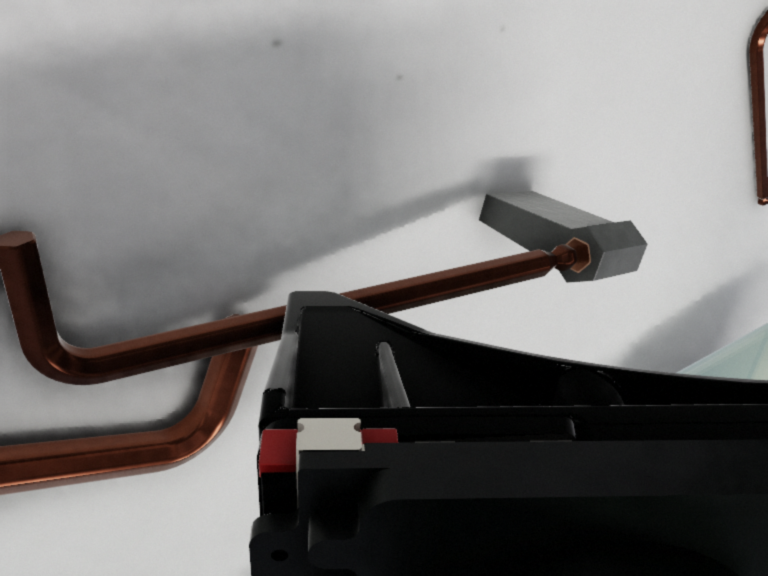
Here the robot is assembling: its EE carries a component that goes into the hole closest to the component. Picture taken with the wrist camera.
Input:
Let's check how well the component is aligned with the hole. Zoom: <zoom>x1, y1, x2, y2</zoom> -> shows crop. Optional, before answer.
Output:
<zoom>510, 210, 620, 320</zoom>
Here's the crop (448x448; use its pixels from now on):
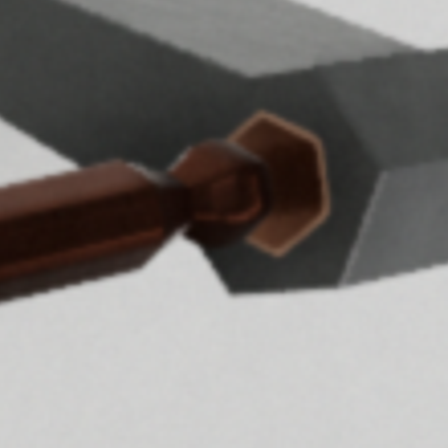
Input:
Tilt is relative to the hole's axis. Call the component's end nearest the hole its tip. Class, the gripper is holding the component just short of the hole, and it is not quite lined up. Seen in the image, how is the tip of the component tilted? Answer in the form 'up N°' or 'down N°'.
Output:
up 1.9°
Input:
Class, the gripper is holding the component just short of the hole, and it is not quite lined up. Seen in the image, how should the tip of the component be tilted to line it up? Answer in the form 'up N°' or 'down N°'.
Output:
down 1.9°
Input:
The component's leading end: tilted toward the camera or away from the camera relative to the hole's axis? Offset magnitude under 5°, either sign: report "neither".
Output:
Toward
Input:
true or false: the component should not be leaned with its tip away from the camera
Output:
false
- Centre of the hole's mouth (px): (269, 183)
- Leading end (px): (256, 186)
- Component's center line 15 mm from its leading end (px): (106, 219)
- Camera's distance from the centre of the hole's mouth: 24.0 cm
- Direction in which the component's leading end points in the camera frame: [0.89, -0.19, 0.42]
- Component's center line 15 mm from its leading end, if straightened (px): (145, 206)
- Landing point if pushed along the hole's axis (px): (267, 184)
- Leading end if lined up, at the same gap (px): (258, 186)
